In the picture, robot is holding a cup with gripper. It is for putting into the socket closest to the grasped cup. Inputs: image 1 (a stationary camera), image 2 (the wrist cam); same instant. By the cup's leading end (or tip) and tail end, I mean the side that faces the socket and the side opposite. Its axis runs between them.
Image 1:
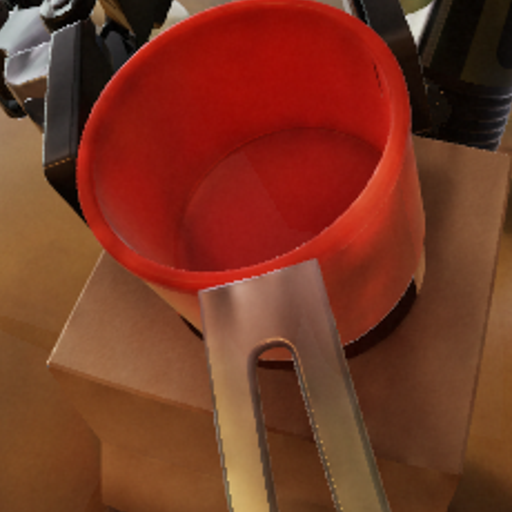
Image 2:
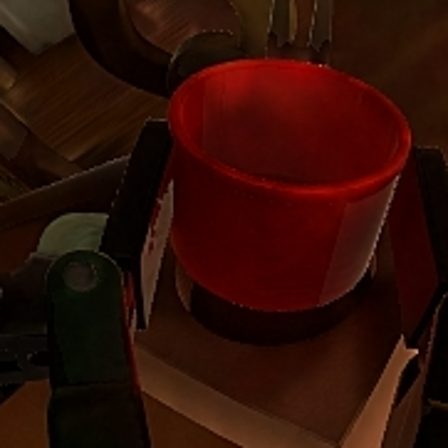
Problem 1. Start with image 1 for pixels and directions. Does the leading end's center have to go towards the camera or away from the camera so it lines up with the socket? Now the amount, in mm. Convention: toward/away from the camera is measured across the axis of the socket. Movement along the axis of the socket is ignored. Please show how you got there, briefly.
Image 1: leading end at (292, 234), socket at (293, 252)
Image 2: leading end at (271, 235), socket at (274, 259)
Let g be the gap along the axis, d the offset away from image 1's camera, and s the offset to the right in image 1
s ≈ 0.0 mm
In image 1 it looks 3.3 mm out along the axis: 0.58 g + 0.82 d = 3.3
In image 2 it looks 5.9 mm out along the axis: 0.63 g - 0.74 d + 0.25 s = 5.9
Solving: g = 7.7 mm, d = -1.4 mm
Answer: 1.4 mm away

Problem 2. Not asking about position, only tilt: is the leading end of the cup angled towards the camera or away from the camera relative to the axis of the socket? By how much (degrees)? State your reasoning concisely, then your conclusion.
Leading end at (292, 234)
30 mm back along its center line: (243, 143)
If it were straight, that would be at (284, 116)
The difference has a component of 19.3 px towards the camera
At about 4.67 px/mm, that's 19.3 / 4.67 = 4.1 mm
Its tail end leans asin(4.1 / 30) = 8° that way, so its leading end points away from the camera
Answer: 8° away

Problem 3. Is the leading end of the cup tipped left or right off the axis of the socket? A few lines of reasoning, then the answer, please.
Leading end at (292, 234)
30 mm back along its center line: (243, 143)
If it were straight, that would be at (284, 116)
The difference has a component of 42.3 px left
At about 6.54 px/mm, that's 42.3 / 6.54 = 6.5 mm
Its tail end leans asin(6.5 / 30) = 13° that way, so its leading end points right
Answer: right
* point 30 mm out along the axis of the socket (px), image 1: (286, 144)
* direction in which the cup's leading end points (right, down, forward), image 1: [0.09, 0.50, 0.86]
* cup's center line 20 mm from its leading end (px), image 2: (282, 171)
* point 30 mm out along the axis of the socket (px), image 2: (257, 174)
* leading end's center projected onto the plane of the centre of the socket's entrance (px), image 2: (275, 255)
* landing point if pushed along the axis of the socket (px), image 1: (294, 258)
